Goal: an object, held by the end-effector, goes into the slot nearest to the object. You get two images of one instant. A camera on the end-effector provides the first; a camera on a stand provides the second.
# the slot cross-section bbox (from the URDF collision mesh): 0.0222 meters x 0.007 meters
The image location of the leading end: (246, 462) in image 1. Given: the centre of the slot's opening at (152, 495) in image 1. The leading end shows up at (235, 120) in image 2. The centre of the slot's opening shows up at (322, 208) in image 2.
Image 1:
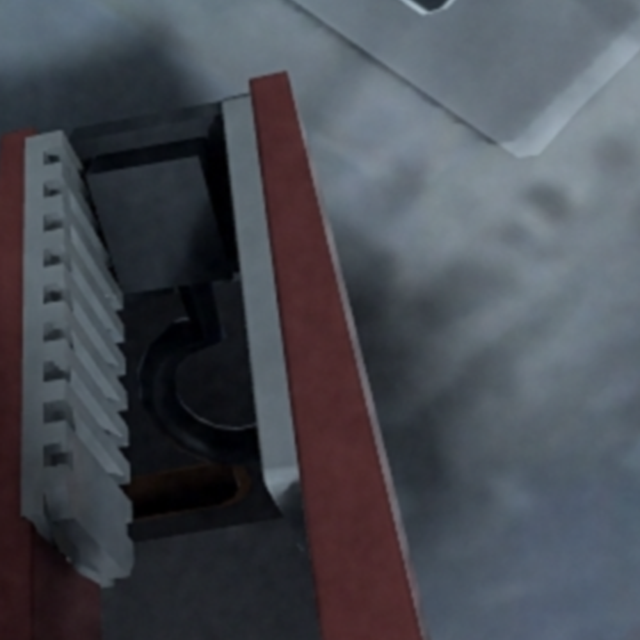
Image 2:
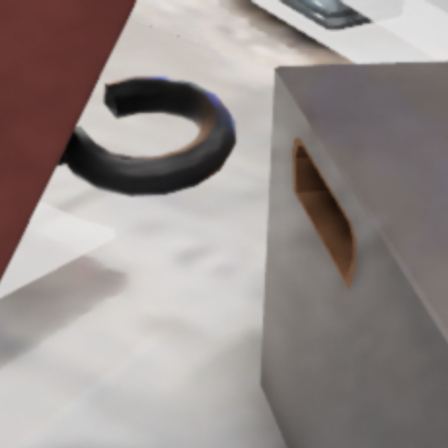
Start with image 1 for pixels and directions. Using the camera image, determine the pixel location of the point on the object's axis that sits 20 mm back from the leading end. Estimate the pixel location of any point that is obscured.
(203, 315)
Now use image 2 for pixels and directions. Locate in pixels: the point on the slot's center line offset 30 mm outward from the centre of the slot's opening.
(44, 231)
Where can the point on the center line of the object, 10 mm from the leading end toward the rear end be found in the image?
(149, 133)
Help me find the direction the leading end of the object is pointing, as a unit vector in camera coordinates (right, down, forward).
[0.92, -0.21, 0.33]
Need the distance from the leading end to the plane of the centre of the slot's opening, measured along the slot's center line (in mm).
7
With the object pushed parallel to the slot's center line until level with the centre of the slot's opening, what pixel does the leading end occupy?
(291, 118)
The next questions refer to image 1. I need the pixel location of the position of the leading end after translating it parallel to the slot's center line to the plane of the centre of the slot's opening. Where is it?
(260, 504)
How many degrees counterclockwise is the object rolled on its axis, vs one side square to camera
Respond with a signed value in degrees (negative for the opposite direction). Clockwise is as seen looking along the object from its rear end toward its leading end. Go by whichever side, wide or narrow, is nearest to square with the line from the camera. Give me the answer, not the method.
-18
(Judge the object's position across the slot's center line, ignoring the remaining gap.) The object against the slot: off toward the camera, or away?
toward the camera
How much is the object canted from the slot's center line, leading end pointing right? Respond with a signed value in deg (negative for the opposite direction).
-2
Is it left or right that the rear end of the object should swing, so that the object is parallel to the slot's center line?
left
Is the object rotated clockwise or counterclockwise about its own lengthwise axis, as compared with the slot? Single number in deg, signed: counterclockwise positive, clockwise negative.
-8
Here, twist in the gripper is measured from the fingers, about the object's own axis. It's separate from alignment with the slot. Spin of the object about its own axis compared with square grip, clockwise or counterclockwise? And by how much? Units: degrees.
6 deg clockwise
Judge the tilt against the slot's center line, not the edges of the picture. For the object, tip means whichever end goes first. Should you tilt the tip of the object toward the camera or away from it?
away
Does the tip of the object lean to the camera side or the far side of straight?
It leans to the camera side, by 6°.
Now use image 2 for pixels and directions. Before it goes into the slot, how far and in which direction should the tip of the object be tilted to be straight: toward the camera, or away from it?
4° away from the camera
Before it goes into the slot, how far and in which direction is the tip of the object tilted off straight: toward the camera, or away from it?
4° toward the camera
